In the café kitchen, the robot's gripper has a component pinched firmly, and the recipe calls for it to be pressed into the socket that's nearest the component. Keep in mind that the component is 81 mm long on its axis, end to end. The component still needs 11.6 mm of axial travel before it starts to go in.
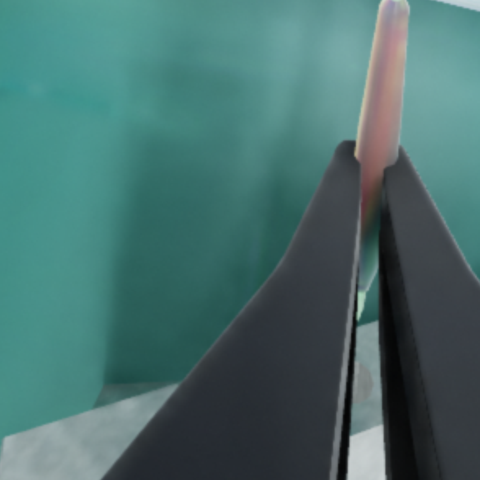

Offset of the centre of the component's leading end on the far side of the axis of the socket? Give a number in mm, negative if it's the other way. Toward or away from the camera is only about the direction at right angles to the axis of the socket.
3
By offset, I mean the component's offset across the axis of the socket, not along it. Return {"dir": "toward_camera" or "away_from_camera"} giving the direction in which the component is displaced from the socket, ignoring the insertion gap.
{"dir": "away_from_camera"}
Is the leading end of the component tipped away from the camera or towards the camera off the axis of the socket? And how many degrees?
Away, 16.4°
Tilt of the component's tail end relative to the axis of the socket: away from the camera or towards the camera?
Towards
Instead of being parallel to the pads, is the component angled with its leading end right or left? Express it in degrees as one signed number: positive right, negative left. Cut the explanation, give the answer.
-2.2
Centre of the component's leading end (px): (356, 318)
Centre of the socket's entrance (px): (352, 381)
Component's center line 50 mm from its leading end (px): (376, 156)
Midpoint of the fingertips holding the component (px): (369, 172)
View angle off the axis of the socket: 35.7°
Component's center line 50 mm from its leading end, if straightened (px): (374, 84)
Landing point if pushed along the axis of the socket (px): (352, 364)
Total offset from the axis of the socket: 3 mm
